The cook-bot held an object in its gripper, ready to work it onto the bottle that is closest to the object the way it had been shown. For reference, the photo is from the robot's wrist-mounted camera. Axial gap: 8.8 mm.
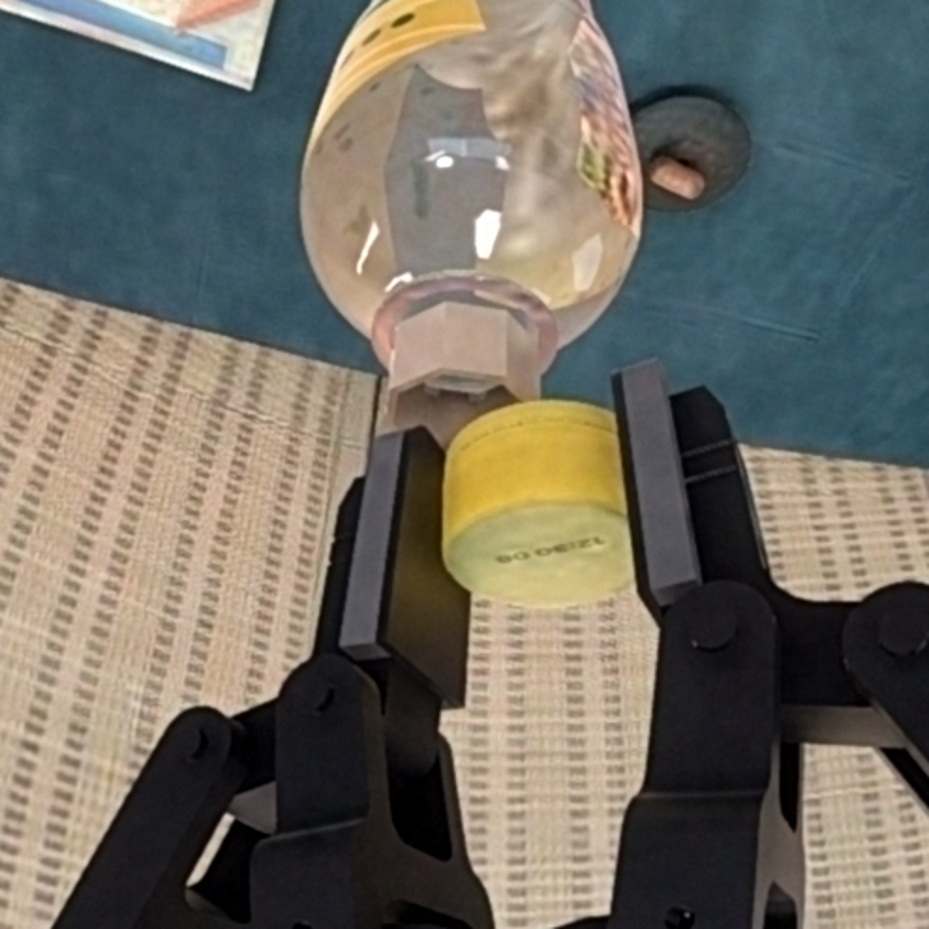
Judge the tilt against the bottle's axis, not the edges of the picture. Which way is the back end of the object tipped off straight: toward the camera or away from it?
The back end is tipped toward the camera.
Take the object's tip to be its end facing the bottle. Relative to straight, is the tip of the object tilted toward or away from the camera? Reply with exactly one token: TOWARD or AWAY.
AWAY
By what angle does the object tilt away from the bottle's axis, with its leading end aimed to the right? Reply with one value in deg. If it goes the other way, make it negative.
-1
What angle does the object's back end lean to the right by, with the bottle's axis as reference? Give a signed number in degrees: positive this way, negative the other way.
1
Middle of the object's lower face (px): (547, 464)
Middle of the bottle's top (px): (460, 417)
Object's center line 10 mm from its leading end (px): (549, 520)
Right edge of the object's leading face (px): (647, 462)
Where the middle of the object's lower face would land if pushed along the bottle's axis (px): (545, 417)
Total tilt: 3°
